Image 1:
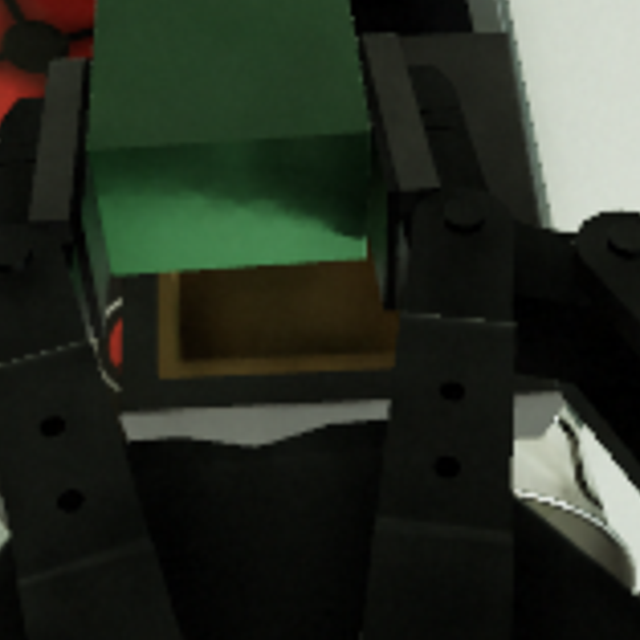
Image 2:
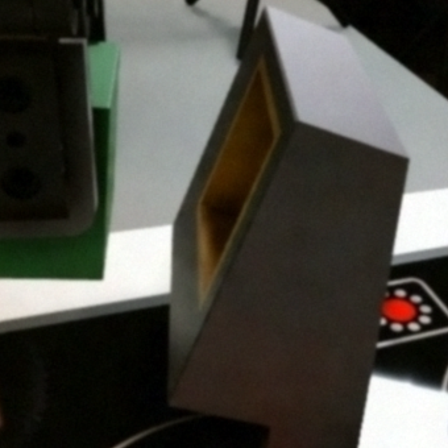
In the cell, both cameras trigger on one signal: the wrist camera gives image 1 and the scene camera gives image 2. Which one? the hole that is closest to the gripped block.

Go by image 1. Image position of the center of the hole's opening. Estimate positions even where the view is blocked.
(287, 247)
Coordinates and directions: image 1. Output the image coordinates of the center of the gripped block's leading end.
(233, 174)
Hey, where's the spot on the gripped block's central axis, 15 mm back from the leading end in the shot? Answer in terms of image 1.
(228, 104)
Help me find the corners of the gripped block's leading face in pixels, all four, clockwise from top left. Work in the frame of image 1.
(117, 100), (340, 85), (366, 259), (111, 276)
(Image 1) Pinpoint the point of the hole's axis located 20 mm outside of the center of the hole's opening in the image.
(288, 194)
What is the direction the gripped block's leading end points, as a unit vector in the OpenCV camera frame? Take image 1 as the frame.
[0.04, 0.70, 0.72]
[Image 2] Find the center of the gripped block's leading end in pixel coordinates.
(112, 156)
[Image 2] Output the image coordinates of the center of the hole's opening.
(232, 175)
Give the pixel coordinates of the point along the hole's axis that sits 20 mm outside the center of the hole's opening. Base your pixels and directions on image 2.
(148, 149)
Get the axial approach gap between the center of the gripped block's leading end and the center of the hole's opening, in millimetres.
27.5
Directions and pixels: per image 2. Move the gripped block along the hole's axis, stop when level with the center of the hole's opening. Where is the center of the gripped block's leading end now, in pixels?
(234, 193)
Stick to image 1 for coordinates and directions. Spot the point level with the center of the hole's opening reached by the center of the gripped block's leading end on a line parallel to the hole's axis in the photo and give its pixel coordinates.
(238, 248)
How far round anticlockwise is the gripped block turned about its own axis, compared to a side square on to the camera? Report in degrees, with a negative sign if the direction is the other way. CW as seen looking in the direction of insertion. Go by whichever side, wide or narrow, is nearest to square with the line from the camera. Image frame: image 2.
-26.1
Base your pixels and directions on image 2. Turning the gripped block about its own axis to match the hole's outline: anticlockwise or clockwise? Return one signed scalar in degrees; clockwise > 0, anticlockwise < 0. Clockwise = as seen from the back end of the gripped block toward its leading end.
+1.1
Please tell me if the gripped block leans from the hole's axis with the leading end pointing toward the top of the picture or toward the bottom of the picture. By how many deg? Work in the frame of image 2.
14.4 deg up
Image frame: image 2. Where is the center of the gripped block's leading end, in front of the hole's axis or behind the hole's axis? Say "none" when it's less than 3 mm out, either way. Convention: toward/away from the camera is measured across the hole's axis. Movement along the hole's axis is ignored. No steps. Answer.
in front
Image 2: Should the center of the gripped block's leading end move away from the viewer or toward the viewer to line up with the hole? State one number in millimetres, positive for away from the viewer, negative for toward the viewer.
+7.7
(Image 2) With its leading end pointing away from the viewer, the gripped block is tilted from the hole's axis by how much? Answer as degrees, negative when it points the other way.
-6.1
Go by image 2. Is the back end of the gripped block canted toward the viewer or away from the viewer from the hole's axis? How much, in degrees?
6.1 deg away
